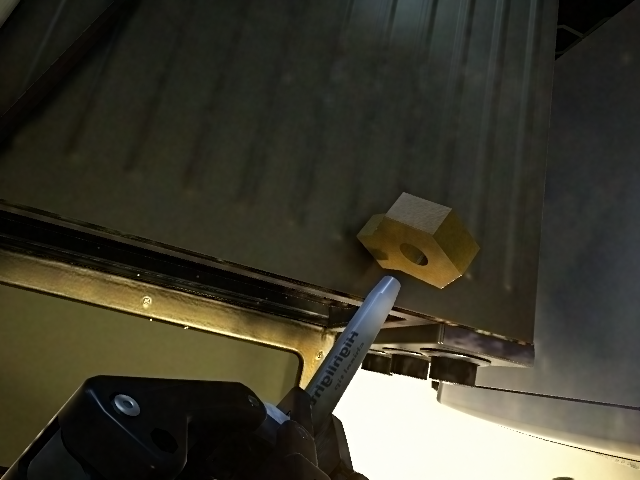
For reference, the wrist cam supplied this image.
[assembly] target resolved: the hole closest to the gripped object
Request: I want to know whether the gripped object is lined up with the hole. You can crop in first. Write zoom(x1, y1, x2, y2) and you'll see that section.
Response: zoom(320, 210, 450, 340)
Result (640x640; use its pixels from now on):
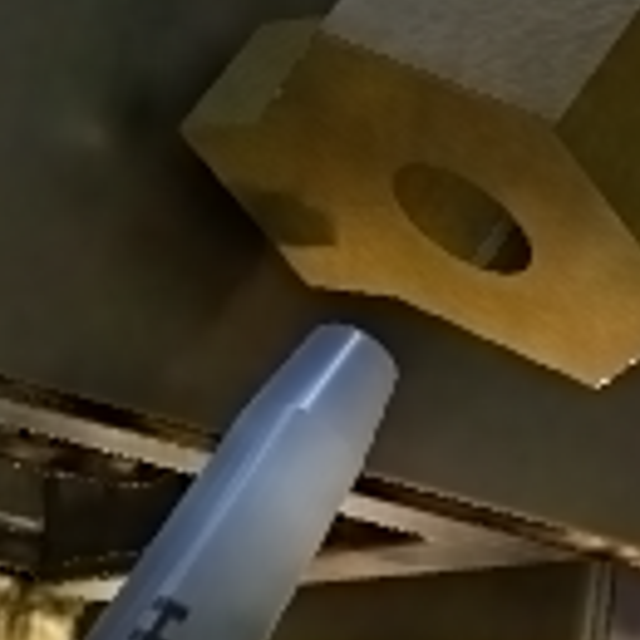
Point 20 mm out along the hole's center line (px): (350, 370)
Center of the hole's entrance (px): (460, 219)
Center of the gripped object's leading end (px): (355, 355)
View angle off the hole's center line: 64°
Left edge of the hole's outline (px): (393, 172)
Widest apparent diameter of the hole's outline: 163 px
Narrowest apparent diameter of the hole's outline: 71 px
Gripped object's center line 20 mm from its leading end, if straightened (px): (239, 514)
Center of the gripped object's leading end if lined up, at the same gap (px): (363, 352)
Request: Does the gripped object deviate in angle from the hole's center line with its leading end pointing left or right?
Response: Left
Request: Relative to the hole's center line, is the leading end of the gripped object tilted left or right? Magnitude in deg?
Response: 4° left
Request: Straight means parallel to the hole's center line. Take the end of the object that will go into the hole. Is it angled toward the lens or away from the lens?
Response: Away from the lens
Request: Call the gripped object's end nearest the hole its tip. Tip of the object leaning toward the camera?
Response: No
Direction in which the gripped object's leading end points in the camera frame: [0.53, -0.66, 0.53]
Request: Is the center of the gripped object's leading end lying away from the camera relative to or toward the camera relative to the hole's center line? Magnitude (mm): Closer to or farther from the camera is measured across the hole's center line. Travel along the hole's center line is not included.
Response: 1.8 mm away
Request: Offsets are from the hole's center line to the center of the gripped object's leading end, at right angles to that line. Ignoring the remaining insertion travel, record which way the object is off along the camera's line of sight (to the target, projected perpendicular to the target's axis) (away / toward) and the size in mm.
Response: Away, 1.8 mm
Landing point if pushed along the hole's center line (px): (451, 223)
